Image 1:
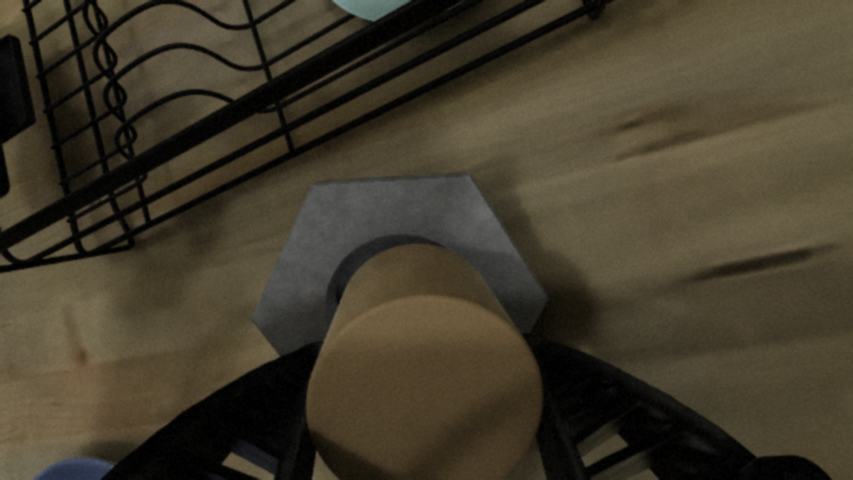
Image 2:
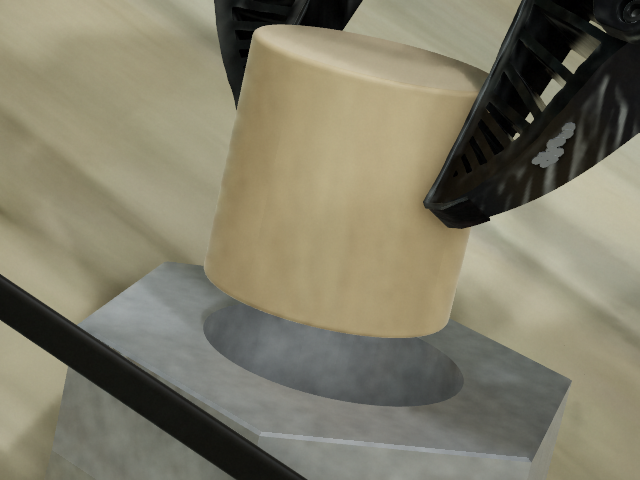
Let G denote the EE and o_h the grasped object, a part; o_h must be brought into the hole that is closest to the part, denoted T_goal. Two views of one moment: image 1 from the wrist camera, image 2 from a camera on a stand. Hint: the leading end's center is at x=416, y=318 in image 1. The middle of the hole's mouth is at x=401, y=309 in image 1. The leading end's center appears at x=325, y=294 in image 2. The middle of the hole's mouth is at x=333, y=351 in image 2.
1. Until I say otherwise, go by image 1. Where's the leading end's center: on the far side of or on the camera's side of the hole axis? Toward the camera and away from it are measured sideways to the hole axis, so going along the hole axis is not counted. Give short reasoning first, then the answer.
Image 1: leading end at x=416, y=318, hole at x=401, y=309
Image 2: leading end at x=325, y=294, hole at x=333, y=351
Let g be the gap along the axis, d the offset away from image 1's camera, and s the offset to the right in image 1
s ≈ 6.0 mm
In image 1 it looks 3.0 mm out along the axis: 0.34 g + 0.94 d - 0.05 s = 3.0
In image 2 it looks 12.5 mm out along the axis: 0.94 g + 0.23 d + 0.23 s = 12.5
Solving: g = 12.0 mm, d = -0.8 mm
Answer: Camera's side
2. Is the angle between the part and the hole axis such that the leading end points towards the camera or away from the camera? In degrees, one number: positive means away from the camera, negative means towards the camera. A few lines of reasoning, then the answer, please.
If it were straight, the part would be seen about 21° from end-on
It's seen about 23° from end-on
Its rear end leans 23 - 21 = 2° away from the camera, so its leading end points towards the camera
Answer: -2
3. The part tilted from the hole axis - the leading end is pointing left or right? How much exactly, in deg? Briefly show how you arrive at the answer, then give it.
Leading end at x=416, y=318
50 mm back along its center line: x=425, y=393
If it were straight, that would be at x=420, y=389
The difference has a component of 4.9 px right
At about 3.88 px/mm, that's 4.9 / 3.88 = 1.3 mm
Its rear end leans asin(1.3 / 50) = 1° that way, so its leading end points left
Answer: Left, 1°
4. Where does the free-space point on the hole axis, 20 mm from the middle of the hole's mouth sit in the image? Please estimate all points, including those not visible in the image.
x=400, y=328
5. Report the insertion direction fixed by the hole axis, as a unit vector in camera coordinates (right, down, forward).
[-0.04, -0.18, 0.98]
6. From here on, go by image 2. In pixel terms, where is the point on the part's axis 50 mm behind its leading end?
x=373, y=86
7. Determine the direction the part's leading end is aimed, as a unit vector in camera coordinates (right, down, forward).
[-0.21, 0.95, 0.24]
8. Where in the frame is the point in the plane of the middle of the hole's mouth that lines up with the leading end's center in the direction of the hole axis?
x=314, y=342
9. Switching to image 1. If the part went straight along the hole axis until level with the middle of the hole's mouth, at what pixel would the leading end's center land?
x=416, y=307
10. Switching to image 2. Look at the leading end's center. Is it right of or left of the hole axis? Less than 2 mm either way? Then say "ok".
Left
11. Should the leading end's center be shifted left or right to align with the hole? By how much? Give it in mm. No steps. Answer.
Right, 4.8 mm
